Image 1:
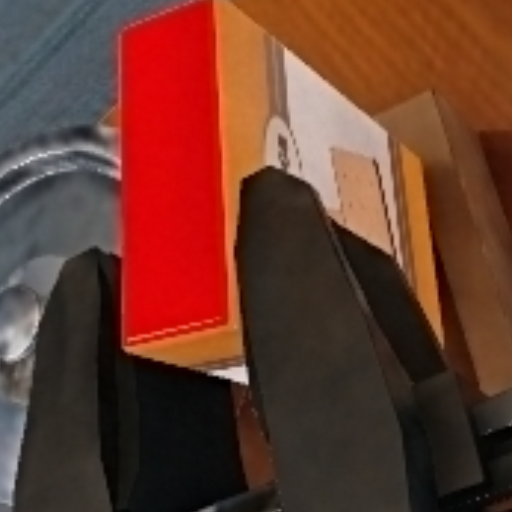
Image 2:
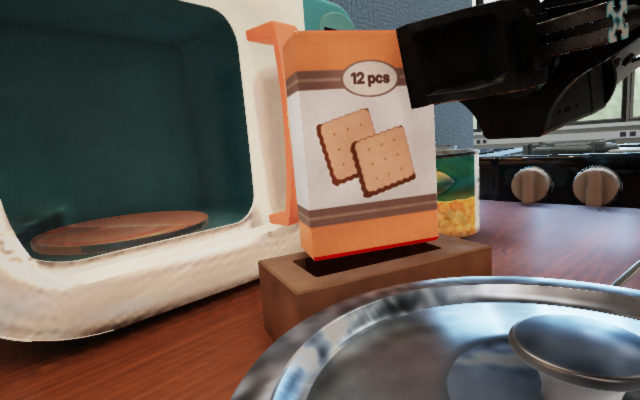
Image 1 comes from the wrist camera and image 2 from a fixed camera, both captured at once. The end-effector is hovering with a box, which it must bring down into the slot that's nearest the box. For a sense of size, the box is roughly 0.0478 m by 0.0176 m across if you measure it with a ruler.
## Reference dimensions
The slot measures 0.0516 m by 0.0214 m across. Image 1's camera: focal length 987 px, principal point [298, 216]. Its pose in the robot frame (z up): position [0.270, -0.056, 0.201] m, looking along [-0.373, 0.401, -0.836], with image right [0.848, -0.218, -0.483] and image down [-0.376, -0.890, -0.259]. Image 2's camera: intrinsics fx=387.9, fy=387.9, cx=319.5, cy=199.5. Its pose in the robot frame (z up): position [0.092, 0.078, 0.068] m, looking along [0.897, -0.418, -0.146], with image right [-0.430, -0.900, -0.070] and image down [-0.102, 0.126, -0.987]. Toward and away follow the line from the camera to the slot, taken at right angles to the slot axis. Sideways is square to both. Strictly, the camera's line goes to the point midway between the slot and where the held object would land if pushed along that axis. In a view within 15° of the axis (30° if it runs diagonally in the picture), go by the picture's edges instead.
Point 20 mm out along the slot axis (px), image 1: [348, 258]
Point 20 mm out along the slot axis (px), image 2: [365, 200]
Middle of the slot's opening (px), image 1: [393, 281]
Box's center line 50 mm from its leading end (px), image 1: [259, 212]
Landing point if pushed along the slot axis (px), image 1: [401, 286]

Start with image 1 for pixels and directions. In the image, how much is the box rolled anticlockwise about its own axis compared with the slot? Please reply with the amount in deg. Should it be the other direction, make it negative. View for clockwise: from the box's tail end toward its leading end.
-9
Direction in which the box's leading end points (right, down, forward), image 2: [0.08, 0.98, 0.16]
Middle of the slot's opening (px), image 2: [368, 254]

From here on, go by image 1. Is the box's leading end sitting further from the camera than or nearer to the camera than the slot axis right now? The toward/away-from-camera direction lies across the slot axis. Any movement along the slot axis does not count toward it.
Nearer
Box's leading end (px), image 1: [395, 284]
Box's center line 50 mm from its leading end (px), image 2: [360, 105]
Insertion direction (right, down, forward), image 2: [0.07, 0.99, 0.15]
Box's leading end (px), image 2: [369, 245]
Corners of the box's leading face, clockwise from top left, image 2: [300, 249], [415, 231], [440, 240], [313, 262]
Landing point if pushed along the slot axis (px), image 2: [370, 252]
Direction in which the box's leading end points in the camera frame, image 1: [0.49, 0.27, 0.83]

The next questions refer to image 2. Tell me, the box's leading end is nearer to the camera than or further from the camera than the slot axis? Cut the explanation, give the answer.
Further
